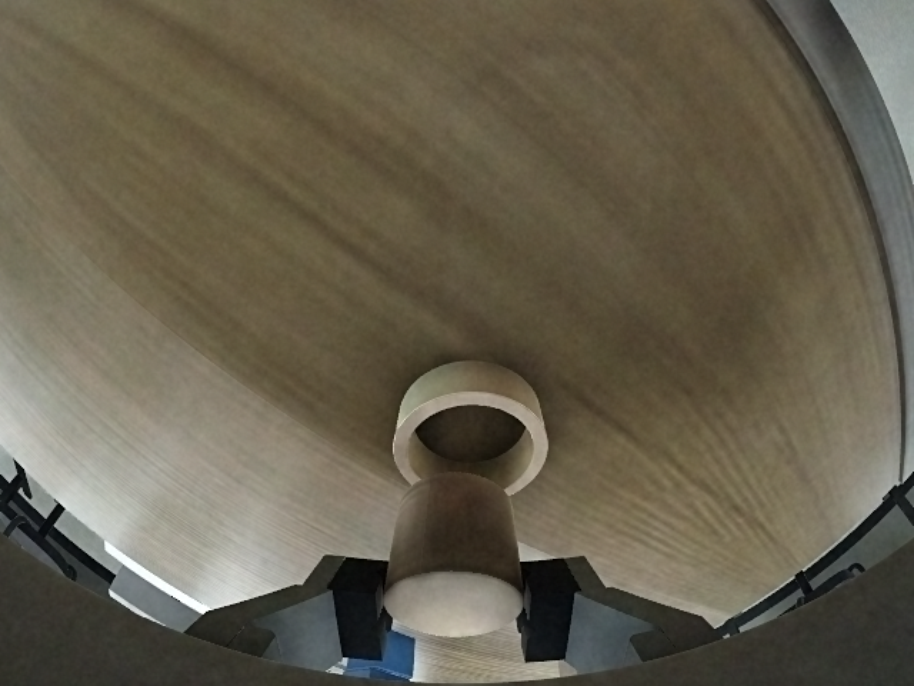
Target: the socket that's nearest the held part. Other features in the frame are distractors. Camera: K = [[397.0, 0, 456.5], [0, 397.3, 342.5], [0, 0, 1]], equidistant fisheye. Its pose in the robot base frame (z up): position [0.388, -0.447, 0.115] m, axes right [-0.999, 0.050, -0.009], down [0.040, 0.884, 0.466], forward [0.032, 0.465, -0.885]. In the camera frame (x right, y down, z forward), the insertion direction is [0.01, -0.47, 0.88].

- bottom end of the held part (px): (455, 512)
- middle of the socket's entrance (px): (470, 455)
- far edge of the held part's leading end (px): (456, 547)
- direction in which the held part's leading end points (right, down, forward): [0.01, -0.37, 0.93]
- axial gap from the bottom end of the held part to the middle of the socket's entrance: 10.4 mm
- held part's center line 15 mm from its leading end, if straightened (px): (454, 561)
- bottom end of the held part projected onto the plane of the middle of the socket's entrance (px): (456, 483)
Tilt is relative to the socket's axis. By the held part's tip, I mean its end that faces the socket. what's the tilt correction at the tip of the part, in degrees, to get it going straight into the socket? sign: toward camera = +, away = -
+6°
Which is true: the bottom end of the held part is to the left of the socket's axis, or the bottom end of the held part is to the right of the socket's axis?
left
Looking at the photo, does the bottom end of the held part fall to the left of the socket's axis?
yes
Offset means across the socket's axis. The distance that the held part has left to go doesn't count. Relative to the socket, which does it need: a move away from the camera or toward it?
toward
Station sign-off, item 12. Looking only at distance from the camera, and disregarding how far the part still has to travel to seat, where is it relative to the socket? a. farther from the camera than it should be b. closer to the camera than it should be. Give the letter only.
a
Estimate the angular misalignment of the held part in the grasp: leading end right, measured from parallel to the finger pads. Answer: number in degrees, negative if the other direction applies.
0
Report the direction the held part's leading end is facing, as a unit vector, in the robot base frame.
[0.00, 0.10, -0.99]
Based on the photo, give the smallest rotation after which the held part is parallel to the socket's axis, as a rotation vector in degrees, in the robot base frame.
[-6, 0, 0]
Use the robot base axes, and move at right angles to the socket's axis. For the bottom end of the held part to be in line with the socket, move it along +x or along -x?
-x
